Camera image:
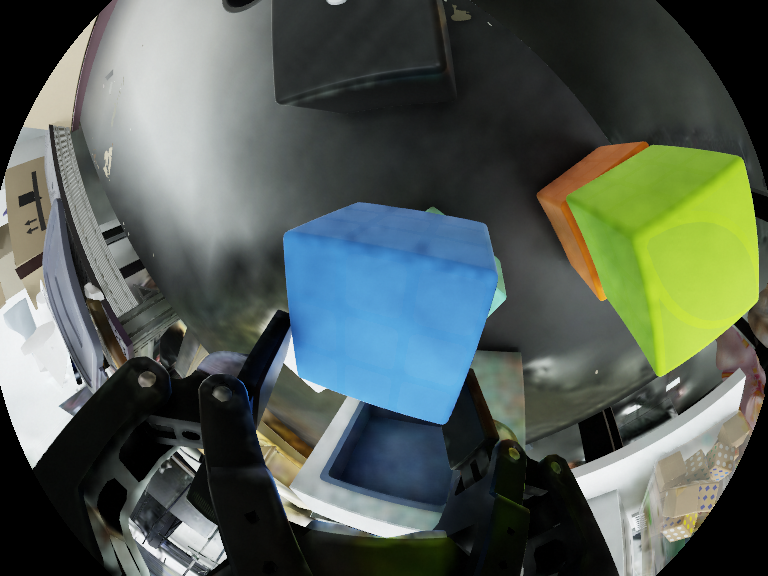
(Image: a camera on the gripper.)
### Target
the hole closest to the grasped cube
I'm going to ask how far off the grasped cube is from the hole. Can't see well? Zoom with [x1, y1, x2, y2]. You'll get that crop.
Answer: [100, 146, 530, 576]
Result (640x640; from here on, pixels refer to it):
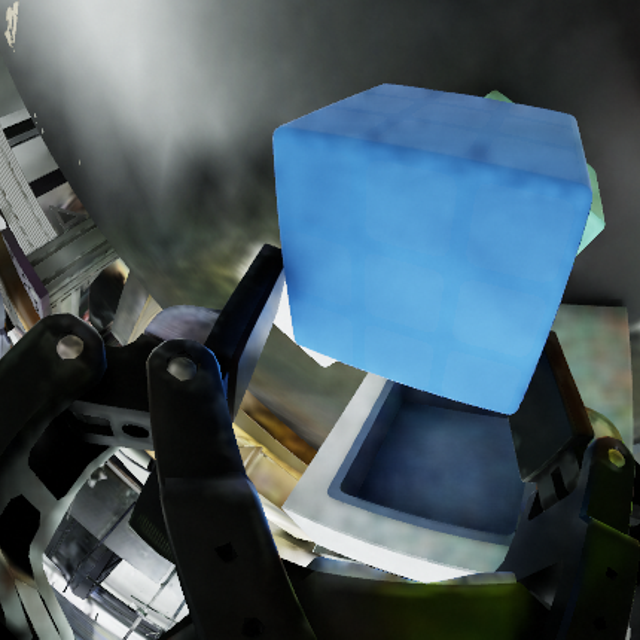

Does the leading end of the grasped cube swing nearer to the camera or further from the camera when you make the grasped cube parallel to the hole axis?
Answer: Nearer

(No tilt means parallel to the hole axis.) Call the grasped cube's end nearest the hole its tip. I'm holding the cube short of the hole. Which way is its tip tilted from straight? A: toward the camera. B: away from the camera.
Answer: B

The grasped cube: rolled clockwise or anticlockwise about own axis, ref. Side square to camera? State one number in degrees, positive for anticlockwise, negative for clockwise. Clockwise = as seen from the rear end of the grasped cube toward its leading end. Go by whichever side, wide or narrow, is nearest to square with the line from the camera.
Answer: -13.8

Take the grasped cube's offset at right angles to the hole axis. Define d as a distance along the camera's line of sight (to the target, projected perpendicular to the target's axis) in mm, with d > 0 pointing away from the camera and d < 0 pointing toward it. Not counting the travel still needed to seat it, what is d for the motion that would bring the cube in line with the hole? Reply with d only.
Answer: -7.2

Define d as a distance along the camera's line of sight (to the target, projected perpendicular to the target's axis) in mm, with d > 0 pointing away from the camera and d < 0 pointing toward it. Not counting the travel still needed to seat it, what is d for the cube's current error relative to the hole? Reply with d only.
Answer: 7.2

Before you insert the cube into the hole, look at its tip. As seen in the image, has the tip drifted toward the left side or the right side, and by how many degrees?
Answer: The left side, 11.5 degrees
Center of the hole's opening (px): (445, 447)
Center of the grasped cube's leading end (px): (429, 314)
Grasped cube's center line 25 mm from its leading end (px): (437, 241)
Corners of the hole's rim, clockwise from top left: (397, 377), (543, 399), (512, 536), (333, 489)
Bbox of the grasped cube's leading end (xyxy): [288, 243, 538, 419]
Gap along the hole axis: 59.6 mm
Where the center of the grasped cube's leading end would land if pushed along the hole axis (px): (447, 431)
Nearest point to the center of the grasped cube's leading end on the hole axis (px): (425, 331)
